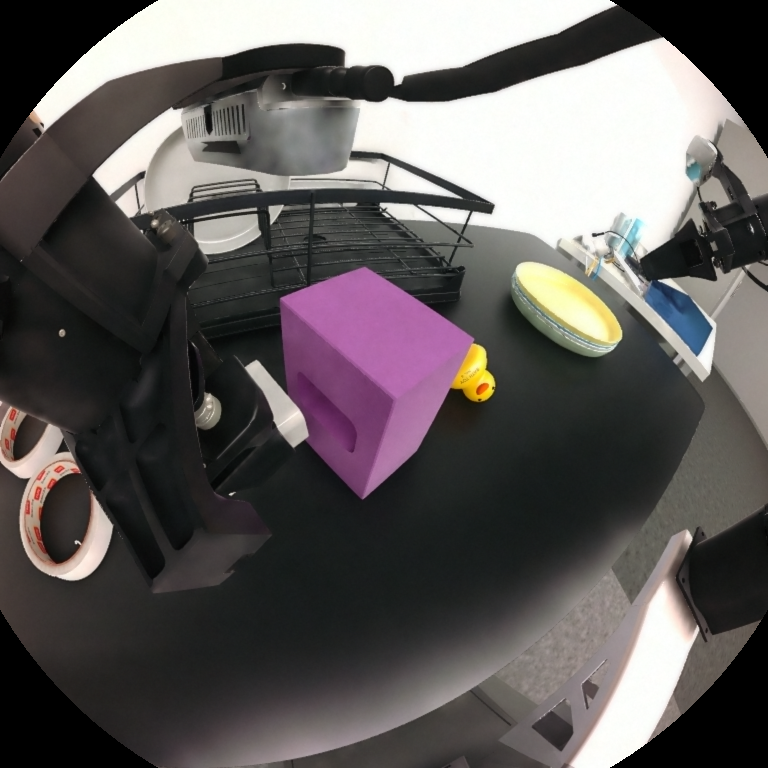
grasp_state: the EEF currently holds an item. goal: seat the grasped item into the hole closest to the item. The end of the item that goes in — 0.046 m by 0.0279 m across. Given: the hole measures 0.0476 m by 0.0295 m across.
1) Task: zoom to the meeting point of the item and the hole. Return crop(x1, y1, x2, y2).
crop(200, 230, 450, 480)
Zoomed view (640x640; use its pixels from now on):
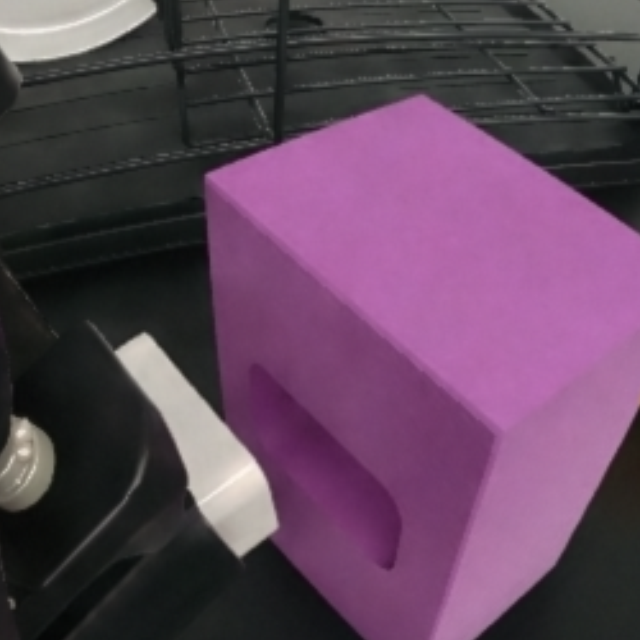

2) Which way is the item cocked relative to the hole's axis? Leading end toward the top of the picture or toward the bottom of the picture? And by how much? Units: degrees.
2.3° up

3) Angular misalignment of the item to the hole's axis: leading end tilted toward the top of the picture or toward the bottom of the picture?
up

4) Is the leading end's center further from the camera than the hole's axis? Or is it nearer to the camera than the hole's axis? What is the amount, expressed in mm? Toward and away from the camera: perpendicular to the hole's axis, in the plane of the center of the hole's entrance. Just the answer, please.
5.2 mm further

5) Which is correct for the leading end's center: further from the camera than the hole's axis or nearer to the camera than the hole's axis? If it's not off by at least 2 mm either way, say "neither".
further

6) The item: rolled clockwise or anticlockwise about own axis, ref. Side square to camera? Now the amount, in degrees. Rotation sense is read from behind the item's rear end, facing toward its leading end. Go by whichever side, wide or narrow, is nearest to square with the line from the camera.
33.8° anticlockwise

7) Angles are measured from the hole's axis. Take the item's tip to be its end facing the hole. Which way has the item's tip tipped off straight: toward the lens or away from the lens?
Toward the lens, by 5.4°.

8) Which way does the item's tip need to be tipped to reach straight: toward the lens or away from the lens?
Away from the lens, by 5.4°.

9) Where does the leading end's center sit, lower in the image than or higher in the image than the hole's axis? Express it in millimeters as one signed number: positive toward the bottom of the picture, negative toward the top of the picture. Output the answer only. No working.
-18.6

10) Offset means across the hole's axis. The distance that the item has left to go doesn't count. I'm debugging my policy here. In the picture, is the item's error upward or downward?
Upward
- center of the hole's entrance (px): (319, 468)
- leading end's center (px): (208, 430)
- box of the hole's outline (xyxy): [249, 365, 401, 569]
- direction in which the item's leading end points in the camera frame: [0.71, -0.53, 0.47]
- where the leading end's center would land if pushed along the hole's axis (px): (264, 396)
